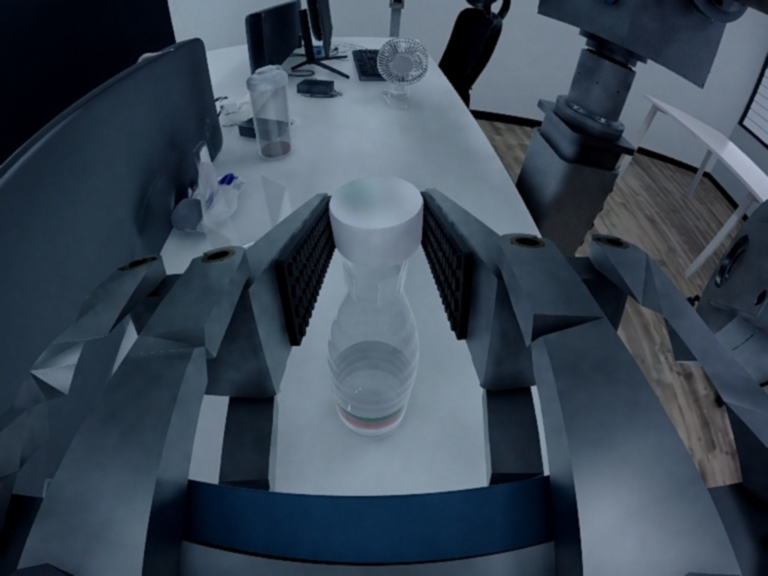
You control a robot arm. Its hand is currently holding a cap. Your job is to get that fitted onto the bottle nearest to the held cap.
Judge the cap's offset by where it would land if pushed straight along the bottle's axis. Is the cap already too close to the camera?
Yes
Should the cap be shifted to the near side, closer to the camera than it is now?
No
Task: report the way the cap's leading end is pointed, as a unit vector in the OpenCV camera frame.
[0.03, 0.64, 0.76]
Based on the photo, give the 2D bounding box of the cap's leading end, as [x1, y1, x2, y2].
[335, 212, 421, 269]
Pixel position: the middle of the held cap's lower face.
(378, 238)
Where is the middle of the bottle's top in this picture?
(375, 259)
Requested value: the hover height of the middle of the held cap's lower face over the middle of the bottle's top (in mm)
16.1 mm
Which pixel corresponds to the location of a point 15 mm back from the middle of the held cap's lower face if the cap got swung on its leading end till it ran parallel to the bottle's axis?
(379, 207)
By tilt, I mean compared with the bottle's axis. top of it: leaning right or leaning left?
left
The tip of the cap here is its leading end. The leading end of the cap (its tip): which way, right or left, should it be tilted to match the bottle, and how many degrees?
Left, 5°
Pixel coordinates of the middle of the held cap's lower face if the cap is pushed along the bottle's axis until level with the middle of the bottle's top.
(376, 266)
